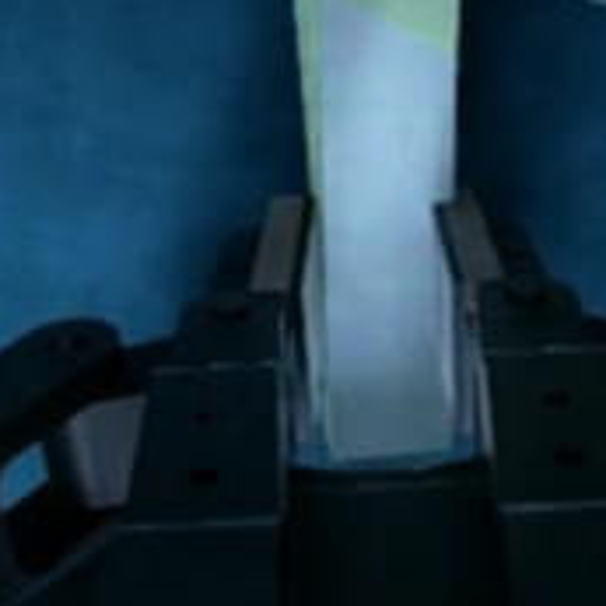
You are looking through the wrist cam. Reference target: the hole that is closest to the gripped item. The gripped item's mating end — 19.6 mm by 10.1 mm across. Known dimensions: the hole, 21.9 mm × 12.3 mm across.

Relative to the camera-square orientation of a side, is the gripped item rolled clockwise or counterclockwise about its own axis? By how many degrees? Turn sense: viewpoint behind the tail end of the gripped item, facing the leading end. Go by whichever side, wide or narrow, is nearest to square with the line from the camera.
8 degrees counterclockwise
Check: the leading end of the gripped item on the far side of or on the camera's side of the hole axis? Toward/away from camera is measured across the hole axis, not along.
far side
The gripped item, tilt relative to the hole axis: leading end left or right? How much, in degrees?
1 degree right
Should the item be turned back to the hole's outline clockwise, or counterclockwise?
clockwise
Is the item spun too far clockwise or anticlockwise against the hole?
anticlockwise
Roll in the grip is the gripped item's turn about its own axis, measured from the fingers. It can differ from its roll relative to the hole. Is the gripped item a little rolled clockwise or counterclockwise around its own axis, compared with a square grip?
counterclockwise
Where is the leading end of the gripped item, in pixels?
x=387, y=444
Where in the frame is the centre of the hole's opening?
x=384, y=487
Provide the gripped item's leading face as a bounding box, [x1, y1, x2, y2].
[325, 426, 451, 462]
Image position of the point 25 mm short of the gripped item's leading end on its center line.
x=385, y=301
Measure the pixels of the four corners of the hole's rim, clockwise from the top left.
x=316, y=470, x=449, y=466, x=457, y=505, x=315, y=509
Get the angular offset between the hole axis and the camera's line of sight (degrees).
59
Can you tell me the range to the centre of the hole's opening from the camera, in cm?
16.4 cm
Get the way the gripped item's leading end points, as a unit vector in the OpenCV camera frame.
[0.01, 0.98, 0.20]
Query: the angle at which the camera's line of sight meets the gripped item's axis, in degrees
62
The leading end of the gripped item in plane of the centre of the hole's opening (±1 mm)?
no
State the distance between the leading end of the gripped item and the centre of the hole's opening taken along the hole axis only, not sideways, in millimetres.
4
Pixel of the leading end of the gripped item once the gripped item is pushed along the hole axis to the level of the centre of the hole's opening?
x=387, y=465
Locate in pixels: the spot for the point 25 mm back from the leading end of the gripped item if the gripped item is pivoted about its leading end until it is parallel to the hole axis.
x=386, y=301
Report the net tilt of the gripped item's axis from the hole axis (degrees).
1
